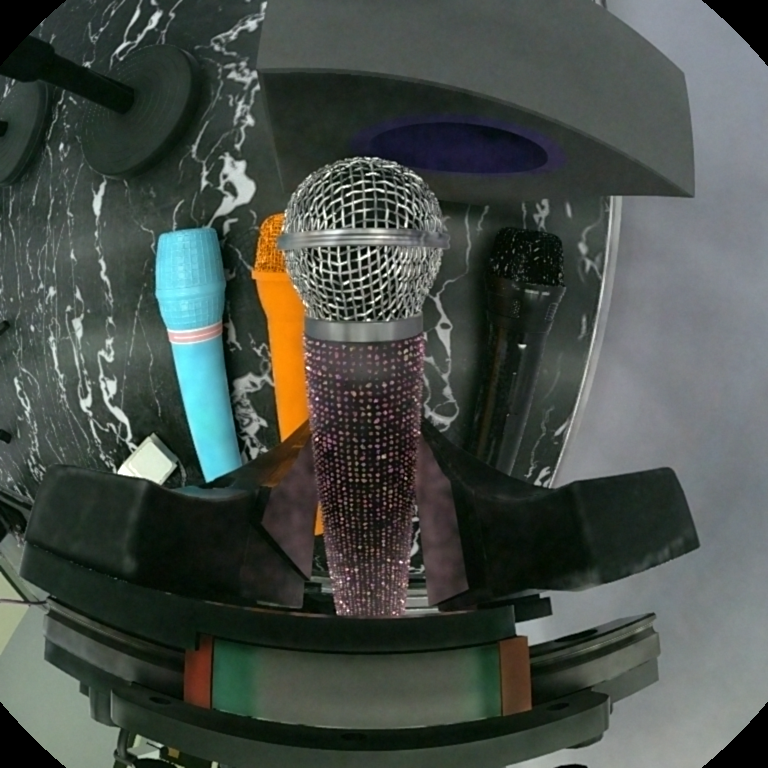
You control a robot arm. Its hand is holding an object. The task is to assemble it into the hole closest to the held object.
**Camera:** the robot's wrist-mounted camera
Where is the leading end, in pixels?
[363, 160]
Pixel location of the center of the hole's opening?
[457, 153]
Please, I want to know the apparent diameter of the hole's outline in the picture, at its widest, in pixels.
181
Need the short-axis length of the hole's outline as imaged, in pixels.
49
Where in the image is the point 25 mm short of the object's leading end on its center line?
[362, 238]
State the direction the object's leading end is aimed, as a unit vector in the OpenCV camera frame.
[0.01, -0.93, -0.37]
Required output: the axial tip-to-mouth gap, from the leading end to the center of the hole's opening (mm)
4
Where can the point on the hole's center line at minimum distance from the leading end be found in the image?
[457, 164]
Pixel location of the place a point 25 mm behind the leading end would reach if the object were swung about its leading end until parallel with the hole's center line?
[361, 238]
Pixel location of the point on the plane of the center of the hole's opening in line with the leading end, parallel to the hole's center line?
[363, 148]
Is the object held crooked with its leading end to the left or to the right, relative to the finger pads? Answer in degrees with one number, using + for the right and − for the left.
0
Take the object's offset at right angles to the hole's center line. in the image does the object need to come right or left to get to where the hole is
right
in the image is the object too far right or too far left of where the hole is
too far left
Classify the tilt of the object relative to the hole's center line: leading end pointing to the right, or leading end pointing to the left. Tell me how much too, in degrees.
1 deg left
